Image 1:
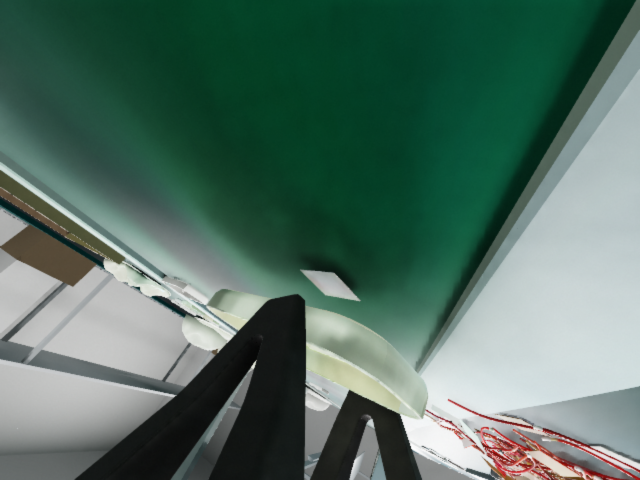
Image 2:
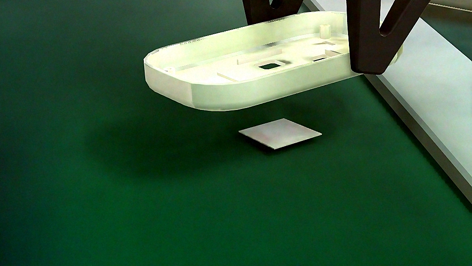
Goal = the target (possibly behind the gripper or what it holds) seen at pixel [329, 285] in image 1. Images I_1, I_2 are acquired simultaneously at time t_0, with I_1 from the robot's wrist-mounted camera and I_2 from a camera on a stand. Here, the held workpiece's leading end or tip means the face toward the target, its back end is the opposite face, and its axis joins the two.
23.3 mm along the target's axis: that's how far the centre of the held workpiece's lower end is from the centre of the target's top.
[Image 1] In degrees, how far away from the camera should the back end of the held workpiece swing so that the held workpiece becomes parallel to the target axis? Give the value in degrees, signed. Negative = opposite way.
1

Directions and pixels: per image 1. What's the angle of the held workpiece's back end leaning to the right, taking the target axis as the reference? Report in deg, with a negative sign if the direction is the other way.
-1

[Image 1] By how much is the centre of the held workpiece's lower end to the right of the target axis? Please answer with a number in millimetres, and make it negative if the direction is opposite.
-1

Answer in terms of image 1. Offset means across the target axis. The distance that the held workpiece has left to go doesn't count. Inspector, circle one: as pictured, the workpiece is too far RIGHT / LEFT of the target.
Left
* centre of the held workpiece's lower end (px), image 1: (305,328)
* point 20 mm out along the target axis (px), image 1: (310,323)
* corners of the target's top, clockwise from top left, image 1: (299,270), (334,272), (360,301), (325,295)
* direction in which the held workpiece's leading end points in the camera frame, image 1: [0.45, -0.75, 0.48]
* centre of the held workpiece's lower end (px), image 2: (276,72)
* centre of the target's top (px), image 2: (279,132)
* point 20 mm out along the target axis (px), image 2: (278,83)
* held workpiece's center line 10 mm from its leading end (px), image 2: (275,46)
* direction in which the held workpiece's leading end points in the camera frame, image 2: [0.05, 0.93, 0.36]
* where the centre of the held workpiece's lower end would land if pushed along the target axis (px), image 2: (278,129)
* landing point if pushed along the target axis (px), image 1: (328,282)

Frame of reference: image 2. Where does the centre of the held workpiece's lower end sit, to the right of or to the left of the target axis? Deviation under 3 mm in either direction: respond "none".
none
